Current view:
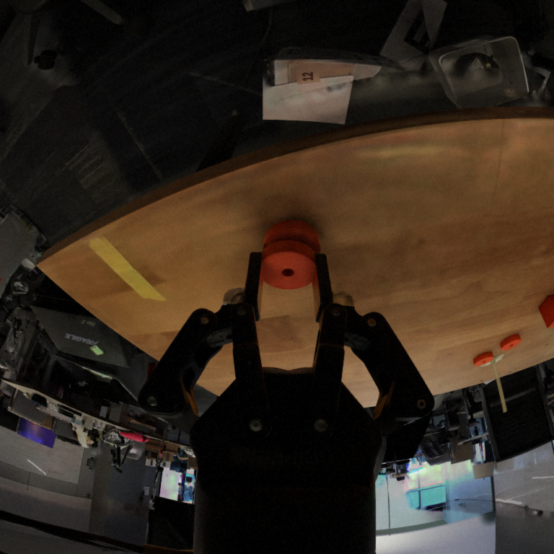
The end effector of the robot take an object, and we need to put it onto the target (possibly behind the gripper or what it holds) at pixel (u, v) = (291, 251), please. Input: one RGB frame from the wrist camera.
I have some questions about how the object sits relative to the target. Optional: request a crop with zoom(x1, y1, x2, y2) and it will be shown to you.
zoom(240, 190, 370, 320)
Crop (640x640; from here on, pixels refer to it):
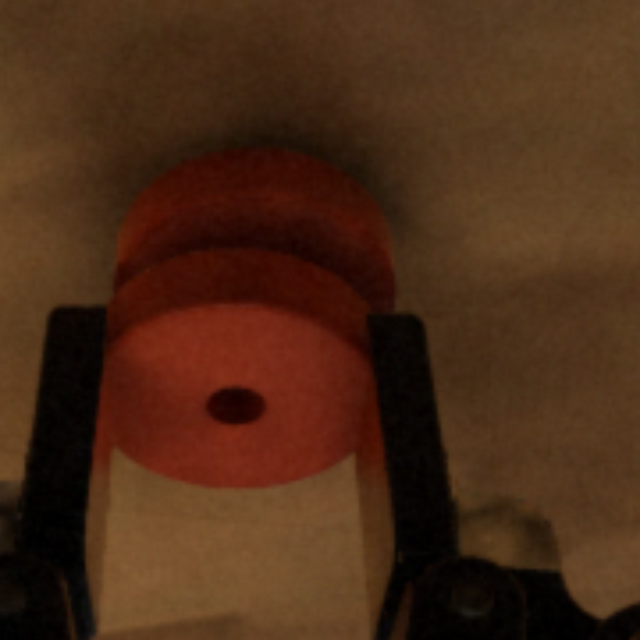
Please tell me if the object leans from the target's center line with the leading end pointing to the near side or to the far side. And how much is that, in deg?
Near side, 1.2°
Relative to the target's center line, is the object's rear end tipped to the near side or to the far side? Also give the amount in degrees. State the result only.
Far side, 1.2°
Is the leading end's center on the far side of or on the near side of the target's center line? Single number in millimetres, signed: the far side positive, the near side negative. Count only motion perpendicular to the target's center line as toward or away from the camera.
3.7
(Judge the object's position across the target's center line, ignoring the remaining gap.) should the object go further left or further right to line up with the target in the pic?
further right
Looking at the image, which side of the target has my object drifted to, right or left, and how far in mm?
Left, 2.3 mm
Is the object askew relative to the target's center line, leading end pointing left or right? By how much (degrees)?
0.0°
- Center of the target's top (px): (254, 302)
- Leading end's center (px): (236, 345)
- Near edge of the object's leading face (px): (236, 242)
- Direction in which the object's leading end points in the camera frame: [0.03, -0.78, 0.62]
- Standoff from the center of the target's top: 4.4 mm
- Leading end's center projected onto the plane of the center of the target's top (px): (237, 321)
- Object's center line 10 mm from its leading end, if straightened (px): (236, 403)
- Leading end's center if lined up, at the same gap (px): (254, 326)
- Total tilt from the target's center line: 1.2°
